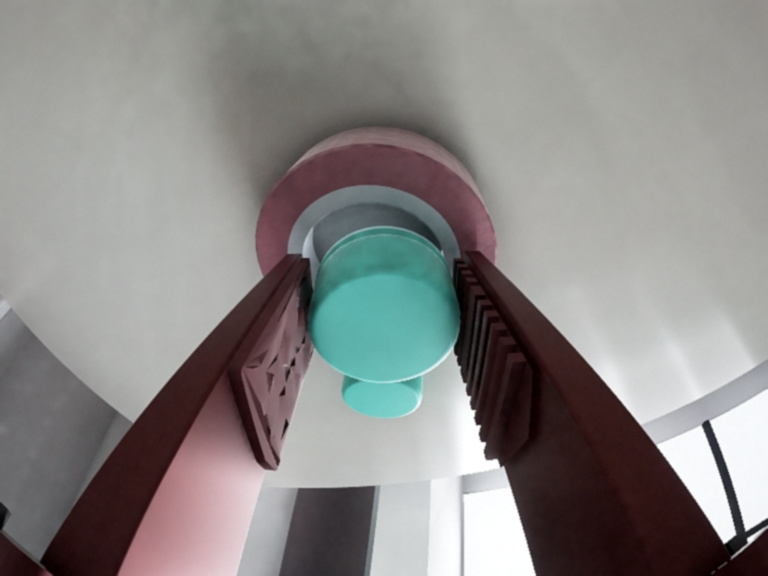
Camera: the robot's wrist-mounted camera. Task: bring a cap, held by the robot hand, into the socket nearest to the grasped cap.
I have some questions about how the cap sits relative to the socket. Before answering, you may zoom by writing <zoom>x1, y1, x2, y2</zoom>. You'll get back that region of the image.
<zoom>200, 140, 530, 470</zoom>
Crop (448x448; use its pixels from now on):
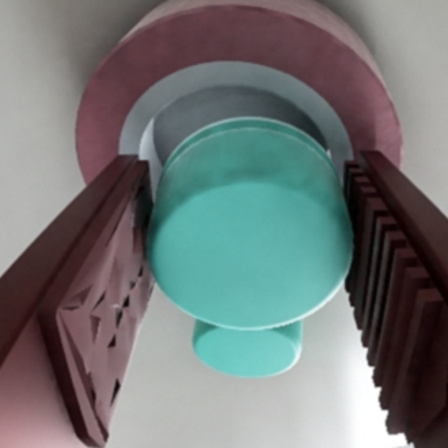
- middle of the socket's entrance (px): (233, 173)
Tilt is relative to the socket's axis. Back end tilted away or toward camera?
toward
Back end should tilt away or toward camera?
away
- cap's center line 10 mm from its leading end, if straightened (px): (244, 240)
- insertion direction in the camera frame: [0.08, -0.63, 0.77]
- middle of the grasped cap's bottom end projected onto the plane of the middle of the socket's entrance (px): (251, 187)
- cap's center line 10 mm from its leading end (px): (249, 235)
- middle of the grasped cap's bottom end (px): (249, 202)
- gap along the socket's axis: 4.5 mm
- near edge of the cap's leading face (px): (263, 117)
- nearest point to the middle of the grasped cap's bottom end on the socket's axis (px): (231, 188)
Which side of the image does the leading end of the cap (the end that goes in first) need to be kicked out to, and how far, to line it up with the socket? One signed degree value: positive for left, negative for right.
-4°
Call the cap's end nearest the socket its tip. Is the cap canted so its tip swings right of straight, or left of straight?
Left
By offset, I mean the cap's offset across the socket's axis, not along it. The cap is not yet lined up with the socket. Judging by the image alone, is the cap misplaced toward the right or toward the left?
Toward the right
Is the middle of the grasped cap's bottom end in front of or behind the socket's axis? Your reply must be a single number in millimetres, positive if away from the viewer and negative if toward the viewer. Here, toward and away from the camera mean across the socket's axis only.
2.5
